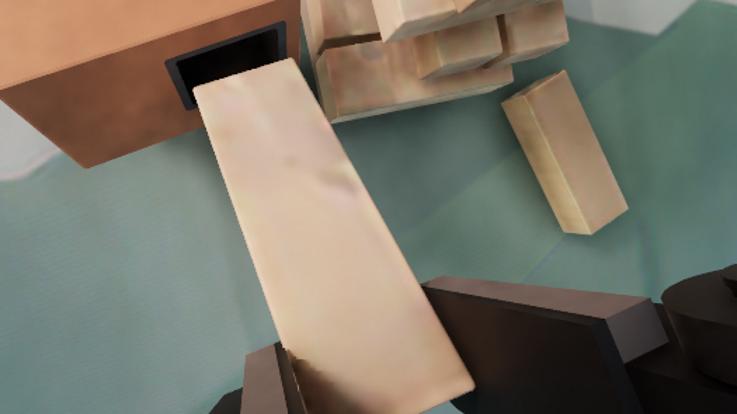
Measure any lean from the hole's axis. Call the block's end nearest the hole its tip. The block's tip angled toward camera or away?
away
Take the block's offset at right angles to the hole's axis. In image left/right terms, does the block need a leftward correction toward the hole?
Yes
